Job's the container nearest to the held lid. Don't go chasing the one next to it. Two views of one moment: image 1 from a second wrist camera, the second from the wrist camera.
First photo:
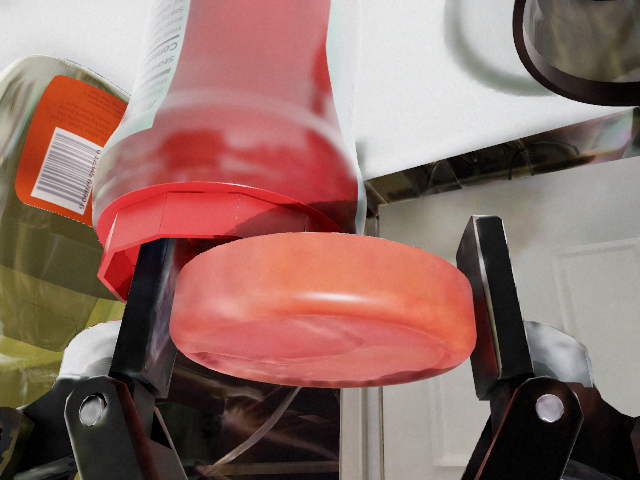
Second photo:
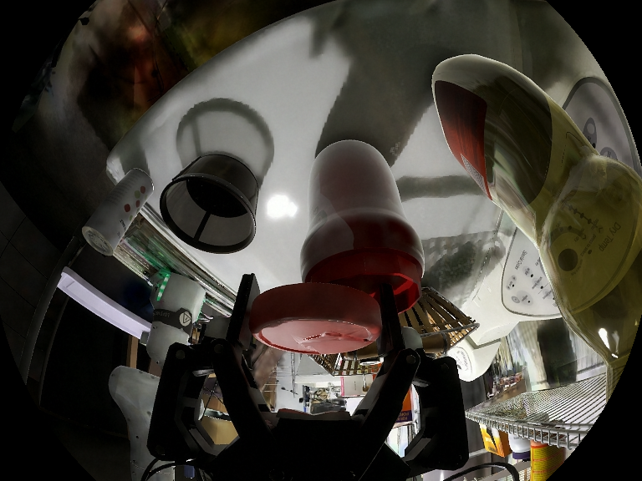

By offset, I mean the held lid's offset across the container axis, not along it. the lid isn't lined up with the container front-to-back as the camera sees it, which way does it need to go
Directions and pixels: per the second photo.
forward, toward the camera
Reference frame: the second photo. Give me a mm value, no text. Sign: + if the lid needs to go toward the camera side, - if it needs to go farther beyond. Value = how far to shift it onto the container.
3.1
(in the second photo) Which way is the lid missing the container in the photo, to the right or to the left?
It's missing it to the left.
